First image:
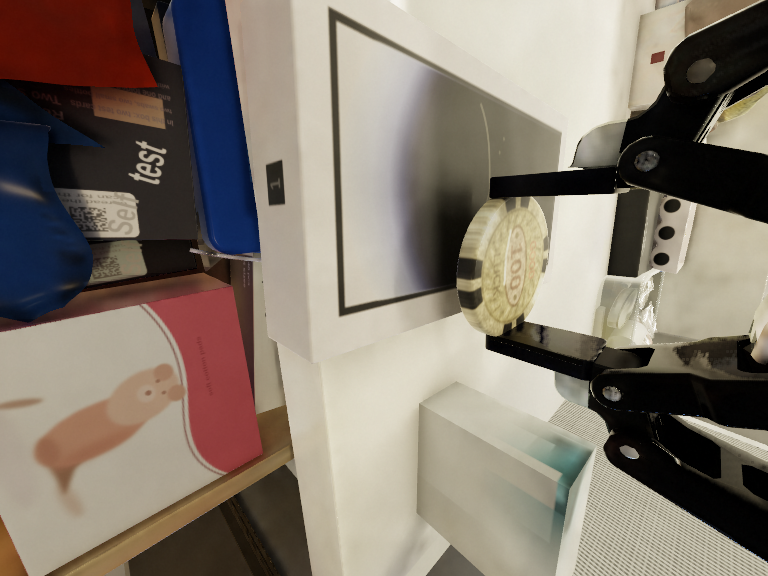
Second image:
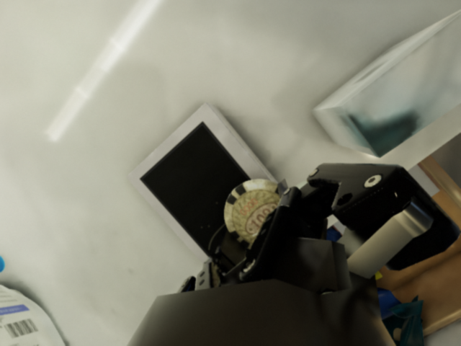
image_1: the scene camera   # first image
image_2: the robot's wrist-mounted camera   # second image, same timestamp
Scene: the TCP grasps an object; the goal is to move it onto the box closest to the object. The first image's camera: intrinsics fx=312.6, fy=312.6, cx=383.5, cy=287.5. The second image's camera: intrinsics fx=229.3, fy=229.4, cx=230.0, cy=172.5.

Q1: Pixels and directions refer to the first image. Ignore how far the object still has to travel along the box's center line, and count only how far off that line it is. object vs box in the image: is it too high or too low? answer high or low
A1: low
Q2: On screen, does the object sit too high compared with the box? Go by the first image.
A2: No
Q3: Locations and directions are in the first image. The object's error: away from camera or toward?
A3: Toward the camera.
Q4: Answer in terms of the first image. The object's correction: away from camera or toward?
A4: Away from the camera.
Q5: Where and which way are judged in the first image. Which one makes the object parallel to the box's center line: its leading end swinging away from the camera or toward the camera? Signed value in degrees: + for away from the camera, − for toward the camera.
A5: -2
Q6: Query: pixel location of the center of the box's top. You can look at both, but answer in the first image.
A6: (487, 196)
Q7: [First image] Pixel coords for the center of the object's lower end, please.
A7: (500, 265)
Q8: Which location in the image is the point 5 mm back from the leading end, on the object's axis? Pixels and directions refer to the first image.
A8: (511, 266)
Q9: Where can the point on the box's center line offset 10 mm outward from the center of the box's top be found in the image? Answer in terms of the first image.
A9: (510, 195)
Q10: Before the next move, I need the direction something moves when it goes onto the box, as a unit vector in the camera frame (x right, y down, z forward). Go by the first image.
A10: [-0.68, -0.15, 0.71]
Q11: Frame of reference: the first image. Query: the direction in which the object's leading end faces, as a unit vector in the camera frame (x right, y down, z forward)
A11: [-0.65, -0.17, 0.74]
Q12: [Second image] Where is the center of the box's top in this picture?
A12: (230, 221)
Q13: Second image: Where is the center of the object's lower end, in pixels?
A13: (261, 214)
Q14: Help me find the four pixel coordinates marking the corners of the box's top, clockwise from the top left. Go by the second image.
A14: (124, 177), (205, 101), (342, 267), (251, 319)
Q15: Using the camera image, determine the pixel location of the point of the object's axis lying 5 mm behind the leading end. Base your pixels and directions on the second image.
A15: (261, 217)
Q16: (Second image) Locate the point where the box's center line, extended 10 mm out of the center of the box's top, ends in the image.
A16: (229, 226)
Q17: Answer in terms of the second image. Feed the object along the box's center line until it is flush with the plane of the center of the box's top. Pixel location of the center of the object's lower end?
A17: (261, 209)
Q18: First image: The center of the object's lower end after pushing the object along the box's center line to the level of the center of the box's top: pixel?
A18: (474, 262)
